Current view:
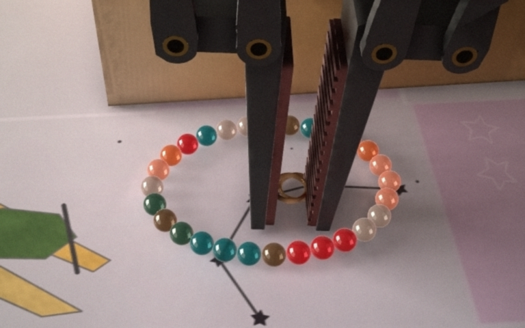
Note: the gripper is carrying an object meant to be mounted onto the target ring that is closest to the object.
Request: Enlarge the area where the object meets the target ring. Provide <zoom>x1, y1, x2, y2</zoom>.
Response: <zoom>240, 130, 340, 230</zoom>
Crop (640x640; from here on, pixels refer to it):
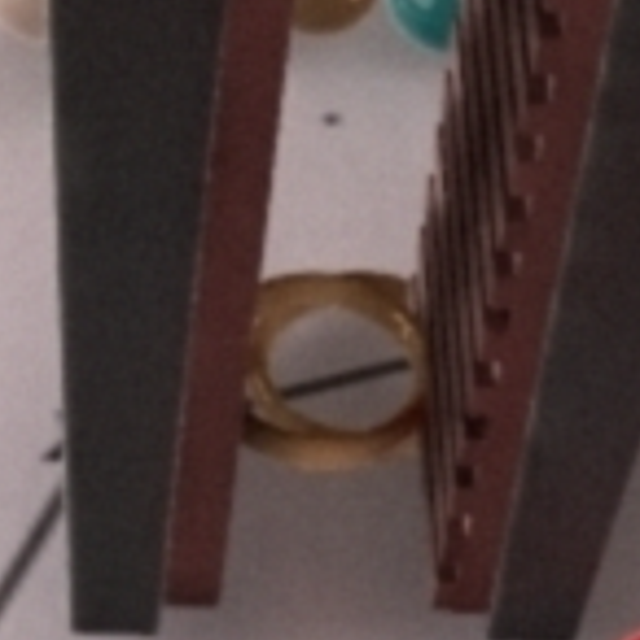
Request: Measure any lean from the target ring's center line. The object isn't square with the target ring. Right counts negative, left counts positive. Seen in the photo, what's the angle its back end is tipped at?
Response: -4°
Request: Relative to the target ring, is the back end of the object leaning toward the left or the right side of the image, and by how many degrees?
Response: Toward the right side, 4 degrees
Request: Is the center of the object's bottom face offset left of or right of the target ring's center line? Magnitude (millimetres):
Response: Left, 1.7 mm
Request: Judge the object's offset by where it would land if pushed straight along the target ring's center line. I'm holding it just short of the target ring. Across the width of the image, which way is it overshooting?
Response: To the left.
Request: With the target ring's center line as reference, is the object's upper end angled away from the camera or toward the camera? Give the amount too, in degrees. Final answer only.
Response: 0°
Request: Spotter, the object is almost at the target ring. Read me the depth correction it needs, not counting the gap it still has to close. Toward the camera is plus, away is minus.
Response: -3.8 mm
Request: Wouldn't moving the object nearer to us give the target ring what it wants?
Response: No
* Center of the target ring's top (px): (357, 347)
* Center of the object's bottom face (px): (323, 381)
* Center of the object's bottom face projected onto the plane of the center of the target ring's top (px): (322, 400)
